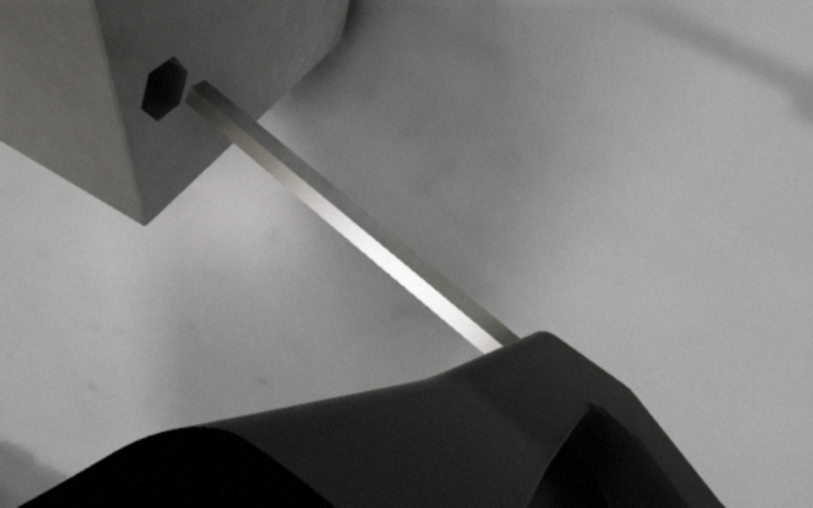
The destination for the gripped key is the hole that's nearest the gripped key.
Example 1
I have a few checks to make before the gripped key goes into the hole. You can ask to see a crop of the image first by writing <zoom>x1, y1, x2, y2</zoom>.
<zoom>80, 0, 380, 300</zoom>
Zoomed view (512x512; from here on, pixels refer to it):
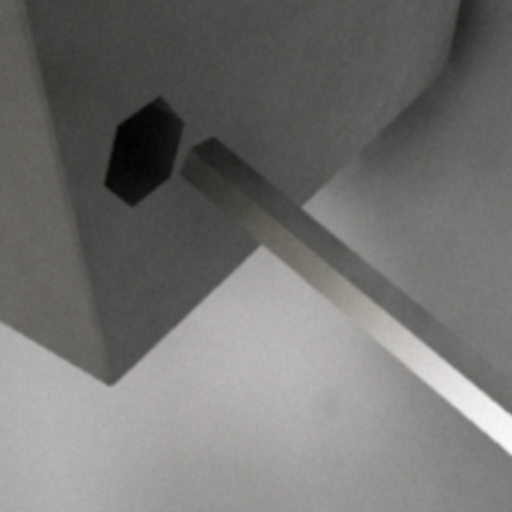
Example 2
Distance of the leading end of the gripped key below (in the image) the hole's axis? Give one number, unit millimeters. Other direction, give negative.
-2
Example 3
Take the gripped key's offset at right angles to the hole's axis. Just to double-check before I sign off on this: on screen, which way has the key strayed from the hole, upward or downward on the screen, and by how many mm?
Upward, 2 mm
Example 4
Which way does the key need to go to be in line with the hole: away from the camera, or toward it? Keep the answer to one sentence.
It needs to go away from the camera.
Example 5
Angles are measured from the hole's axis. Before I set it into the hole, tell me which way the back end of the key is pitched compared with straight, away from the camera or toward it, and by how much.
Toward the camera by 9.8°
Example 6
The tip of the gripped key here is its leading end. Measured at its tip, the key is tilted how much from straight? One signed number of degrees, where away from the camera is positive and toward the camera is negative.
+9.8°
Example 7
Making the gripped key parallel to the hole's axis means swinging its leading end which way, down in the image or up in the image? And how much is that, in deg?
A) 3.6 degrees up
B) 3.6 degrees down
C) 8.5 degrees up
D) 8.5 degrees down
D
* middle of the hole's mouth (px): (145, 153)
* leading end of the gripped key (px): (204, 162)
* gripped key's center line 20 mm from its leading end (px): (369, 299)
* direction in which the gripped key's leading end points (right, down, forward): [-0.76, -0.63, 0.18]
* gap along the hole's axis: 6 mm
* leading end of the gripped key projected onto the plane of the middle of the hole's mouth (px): (145, 128)
